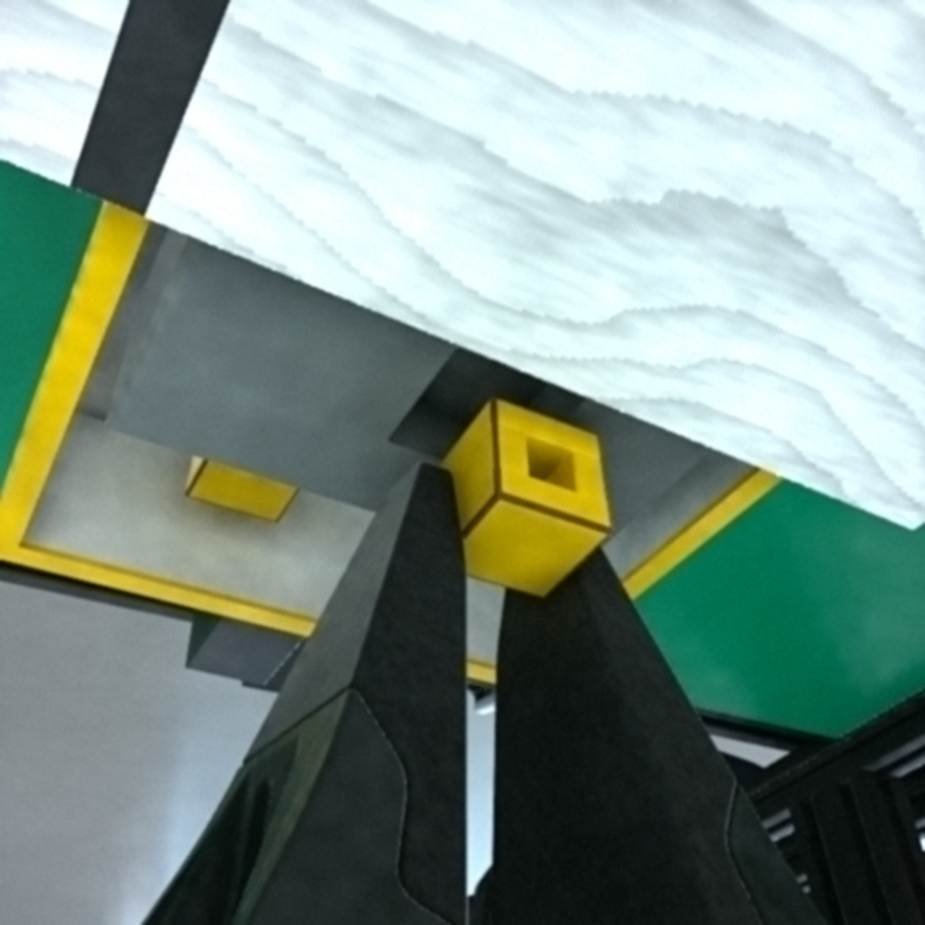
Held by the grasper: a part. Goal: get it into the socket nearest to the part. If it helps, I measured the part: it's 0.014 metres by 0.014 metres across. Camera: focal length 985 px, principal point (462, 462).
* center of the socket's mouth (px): (484, 420)
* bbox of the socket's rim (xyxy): [386, 346, 586, 483]
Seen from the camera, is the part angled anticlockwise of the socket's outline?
Yes
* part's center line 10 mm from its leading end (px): (520, 521)
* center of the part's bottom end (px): (515, 452)
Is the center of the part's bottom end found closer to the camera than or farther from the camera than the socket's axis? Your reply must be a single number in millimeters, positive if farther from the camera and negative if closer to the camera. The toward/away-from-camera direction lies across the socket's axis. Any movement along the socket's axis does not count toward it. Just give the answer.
1.8
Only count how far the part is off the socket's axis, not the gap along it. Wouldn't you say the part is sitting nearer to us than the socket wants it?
No
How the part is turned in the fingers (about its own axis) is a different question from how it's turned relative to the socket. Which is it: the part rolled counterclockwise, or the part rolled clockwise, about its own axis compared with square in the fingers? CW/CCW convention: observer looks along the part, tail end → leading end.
counterclockwise
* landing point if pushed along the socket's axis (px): (513, 427)
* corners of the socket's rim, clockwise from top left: (457, 346), (586, 398), (507, 483), (386, 440)
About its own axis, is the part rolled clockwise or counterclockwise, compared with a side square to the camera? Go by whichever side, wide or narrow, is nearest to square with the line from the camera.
clockwise
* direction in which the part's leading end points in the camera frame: [-0.02, -0.75, 0.66]
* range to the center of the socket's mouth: 11.4 cm
